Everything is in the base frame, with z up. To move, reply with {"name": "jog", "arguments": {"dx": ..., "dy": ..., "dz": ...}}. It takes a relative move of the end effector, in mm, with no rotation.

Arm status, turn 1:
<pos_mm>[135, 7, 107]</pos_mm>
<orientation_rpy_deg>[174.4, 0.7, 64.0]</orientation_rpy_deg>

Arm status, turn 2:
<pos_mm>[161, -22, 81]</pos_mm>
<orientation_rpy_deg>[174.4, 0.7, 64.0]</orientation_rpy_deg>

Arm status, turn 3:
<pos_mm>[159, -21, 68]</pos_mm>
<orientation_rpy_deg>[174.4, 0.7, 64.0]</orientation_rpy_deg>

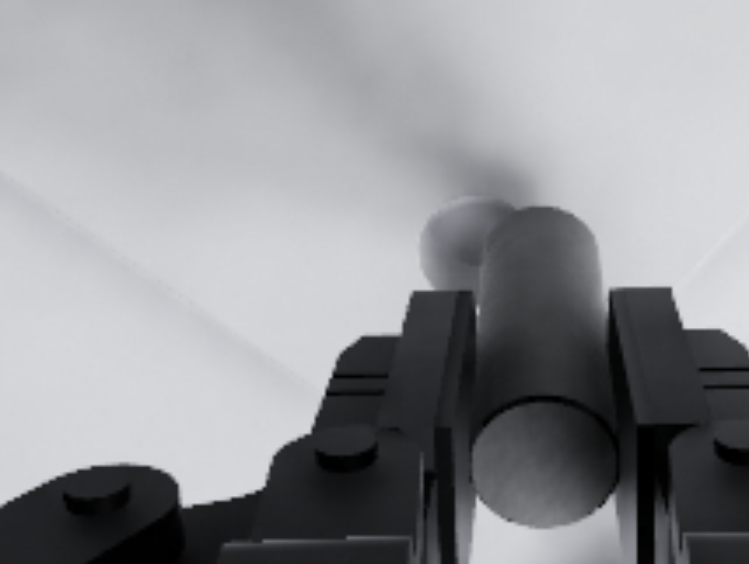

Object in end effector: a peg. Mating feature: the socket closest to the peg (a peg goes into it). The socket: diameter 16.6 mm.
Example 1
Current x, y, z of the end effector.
[159, -21, 68]
